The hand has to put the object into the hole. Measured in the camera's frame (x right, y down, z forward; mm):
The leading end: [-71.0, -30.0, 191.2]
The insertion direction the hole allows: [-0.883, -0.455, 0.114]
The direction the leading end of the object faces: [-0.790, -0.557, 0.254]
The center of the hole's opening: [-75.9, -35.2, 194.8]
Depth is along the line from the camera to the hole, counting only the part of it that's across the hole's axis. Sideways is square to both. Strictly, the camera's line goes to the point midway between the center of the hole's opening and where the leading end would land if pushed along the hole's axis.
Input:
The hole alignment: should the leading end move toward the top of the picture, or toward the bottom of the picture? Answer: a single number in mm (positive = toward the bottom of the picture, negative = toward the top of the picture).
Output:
-3
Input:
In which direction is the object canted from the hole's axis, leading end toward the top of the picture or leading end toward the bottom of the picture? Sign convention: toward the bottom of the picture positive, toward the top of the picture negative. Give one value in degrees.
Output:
-8
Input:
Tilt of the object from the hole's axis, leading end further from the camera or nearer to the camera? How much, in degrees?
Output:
8° further
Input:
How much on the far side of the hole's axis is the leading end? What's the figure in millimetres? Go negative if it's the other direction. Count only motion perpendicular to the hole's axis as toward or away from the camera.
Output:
-3
